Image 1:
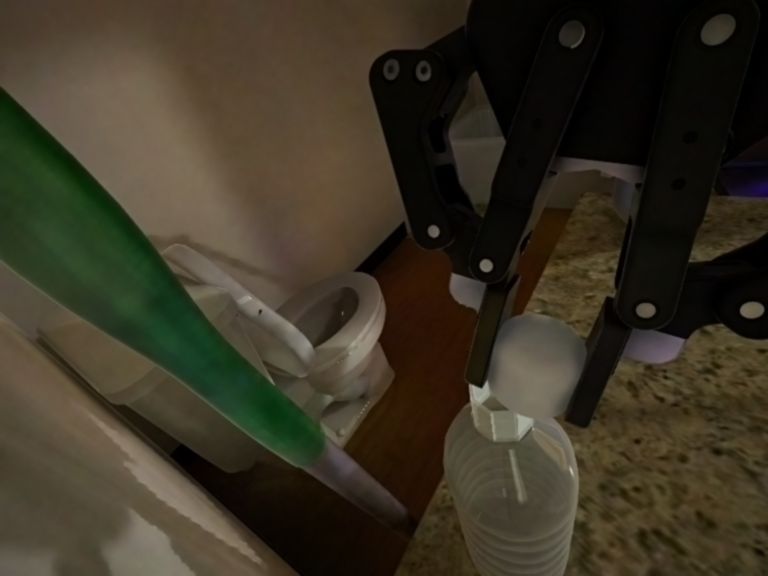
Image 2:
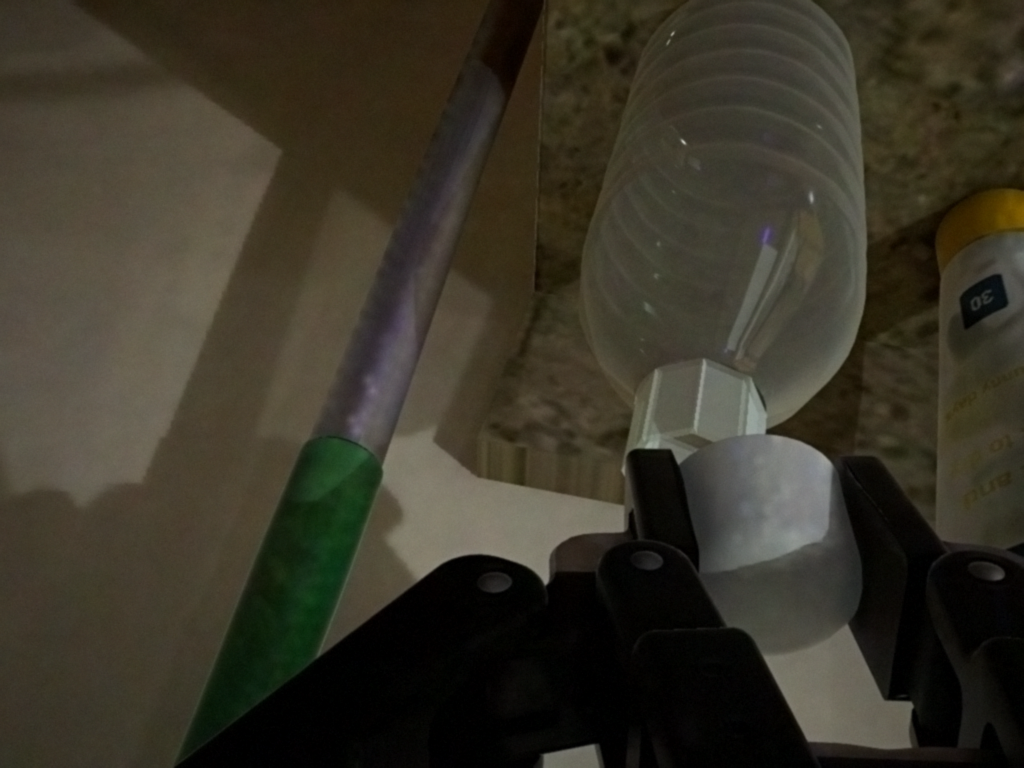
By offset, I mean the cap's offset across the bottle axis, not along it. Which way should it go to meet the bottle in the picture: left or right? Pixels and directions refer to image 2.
Left
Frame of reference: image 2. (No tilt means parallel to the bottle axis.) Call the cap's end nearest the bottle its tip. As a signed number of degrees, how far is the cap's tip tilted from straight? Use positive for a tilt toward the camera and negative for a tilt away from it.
-2°
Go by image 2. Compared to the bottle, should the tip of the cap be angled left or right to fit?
Right.
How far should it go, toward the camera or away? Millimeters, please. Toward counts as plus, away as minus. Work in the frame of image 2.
-2 mm
